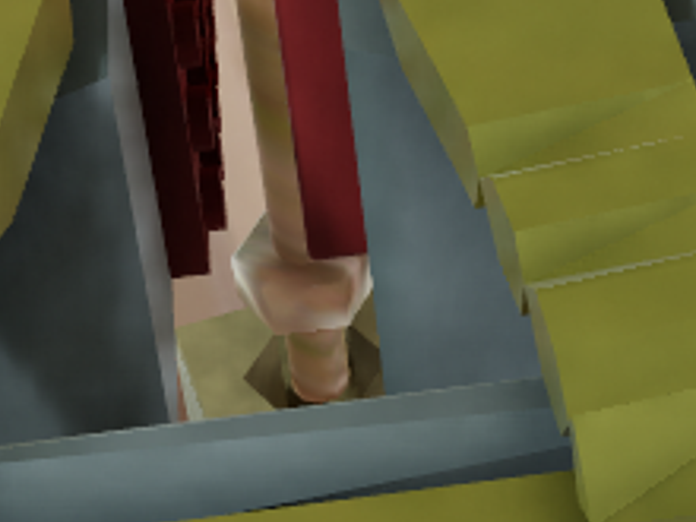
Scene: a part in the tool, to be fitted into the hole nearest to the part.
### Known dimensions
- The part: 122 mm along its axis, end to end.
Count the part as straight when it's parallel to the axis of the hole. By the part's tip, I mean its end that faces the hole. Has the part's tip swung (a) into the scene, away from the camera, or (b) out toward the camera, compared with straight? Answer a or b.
a
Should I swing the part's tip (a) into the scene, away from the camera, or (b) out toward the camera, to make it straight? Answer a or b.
b
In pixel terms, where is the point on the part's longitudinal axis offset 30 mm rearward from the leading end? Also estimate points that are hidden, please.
[281, 93]
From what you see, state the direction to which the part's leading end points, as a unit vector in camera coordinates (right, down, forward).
[0.06, 0.80, 0.60]
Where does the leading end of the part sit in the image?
[321, 381]
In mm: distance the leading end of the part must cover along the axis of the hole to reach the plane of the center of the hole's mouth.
1.4 mm
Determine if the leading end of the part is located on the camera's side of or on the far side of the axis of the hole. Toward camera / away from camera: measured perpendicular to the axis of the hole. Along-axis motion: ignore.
Camera's side
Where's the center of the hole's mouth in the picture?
[315, 367]
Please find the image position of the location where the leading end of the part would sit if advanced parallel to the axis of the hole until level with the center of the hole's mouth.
[323, 395]
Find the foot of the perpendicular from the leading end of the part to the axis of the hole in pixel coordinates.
[313, 353]
